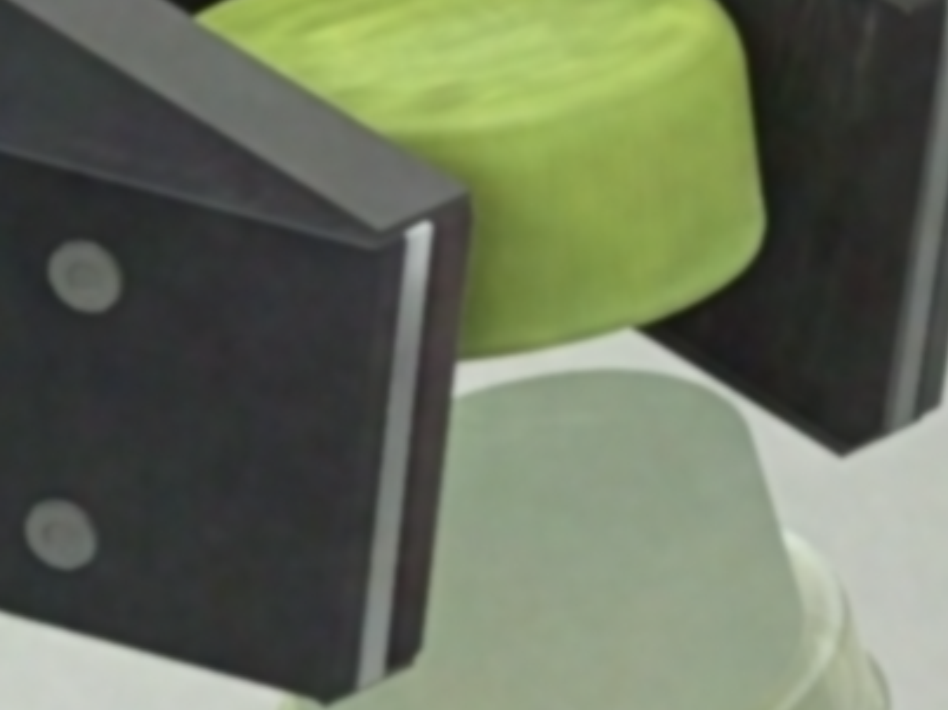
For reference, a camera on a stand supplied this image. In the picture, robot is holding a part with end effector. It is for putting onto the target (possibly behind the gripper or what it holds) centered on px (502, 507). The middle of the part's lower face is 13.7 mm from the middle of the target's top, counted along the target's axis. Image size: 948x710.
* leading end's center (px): (453, 259)
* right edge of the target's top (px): (752, 427)
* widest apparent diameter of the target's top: 519 px
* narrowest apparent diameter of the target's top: 248 px
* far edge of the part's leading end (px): (414, 164)
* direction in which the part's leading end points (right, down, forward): [0.12, 0.92, 0.37]
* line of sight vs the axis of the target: 61 degrees
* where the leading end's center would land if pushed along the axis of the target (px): (527, 491)

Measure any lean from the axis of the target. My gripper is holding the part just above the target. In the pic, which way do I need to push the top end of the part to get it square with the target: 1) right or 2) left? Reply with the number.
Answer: 2

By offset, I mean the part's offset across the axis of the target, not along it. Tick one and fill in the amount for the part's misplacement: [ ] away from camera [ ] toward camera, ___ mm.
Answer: Away from camera, 0.9 mm

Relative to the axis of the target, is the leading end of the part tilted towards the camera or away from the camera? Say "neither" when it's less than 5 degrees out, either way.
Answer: towards

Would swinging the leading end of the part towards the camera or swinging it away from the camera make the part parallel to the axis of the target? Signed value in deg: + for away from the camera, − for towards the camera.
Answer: 8
